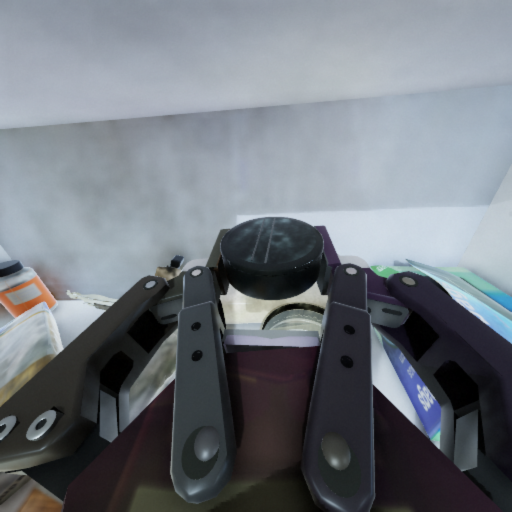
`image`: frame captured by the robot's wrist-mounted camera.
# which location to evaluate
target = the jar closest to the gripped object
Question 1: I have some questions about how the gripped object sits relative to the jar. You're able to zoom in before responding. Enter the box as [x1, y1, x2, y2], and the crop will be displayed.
[180, 190, 400, 410]
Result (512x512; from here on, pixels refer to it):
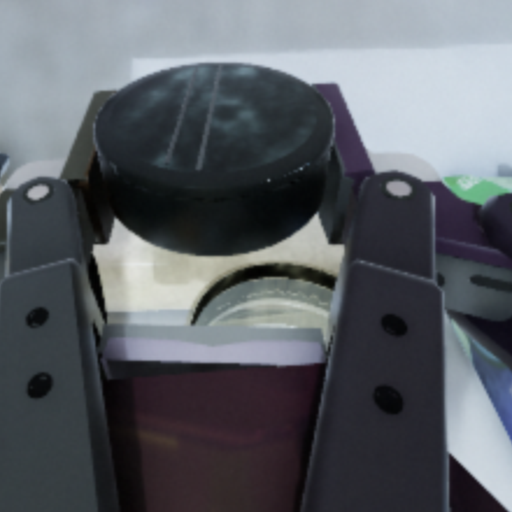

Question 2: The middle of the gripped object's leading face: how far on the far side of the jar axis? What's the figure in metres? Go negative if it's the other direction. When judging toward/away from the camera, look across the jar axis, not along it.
0.0264

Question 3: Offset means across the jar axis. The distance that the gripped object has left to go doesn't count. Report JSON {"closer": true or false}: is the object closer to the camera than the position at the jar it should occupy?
{"closer": false}
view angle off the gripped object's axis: 51°
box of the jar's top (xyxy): [183, 259, 414, 451]
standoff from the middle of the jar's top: 0.0249 m
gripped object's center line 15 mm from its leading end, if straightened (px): [212, 121]

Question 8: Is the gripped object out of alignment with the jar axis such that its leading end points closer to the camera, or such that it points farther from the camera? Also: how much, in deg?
farther, 8°
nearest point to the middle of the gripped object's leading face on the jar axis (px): [300, 248]
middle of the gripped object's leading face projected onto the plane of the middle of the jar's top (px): [214, 250]
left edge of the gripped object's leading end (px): [110, 171]
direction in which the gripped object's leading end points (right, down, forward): [0.08, 0.81, 0.59]
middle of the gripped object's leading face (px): [213, 175]
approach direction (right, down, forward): [0.06, 0.88, 0.48]

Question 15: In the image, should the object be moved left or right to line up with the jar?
Right
